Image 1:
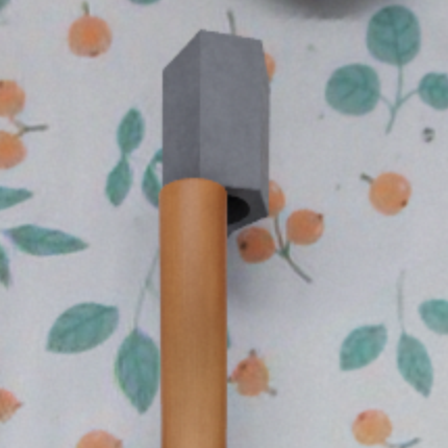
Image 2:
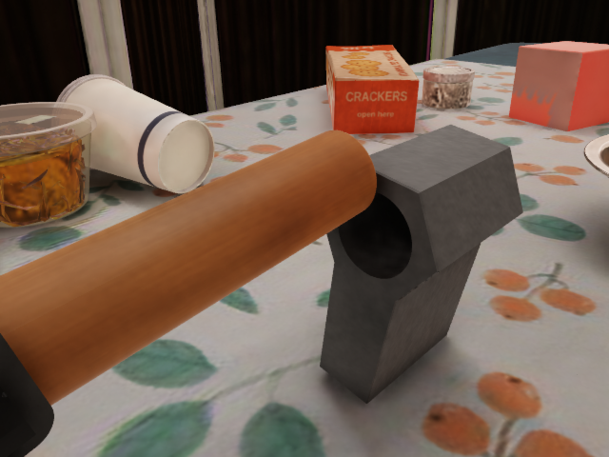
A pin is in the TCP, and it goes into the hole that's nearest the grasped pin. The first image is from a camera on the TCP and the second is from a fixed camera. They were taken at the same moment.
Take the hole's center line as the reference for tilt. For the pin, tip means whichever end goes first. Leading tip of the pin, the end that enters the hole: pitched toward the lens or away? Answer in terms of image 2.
Toward the lens
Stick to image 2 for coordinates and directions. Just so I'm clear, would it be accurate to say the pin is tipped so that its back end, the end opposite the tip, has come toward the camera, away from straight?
No
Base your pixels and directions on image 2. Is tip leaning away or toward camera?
toward
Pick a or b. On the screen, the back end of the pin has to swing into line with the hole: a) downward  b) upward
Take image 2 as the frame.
b
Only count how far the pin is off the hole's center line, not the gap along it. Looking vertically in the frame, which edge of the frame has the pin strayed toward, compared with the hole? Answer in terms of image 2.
The top edge
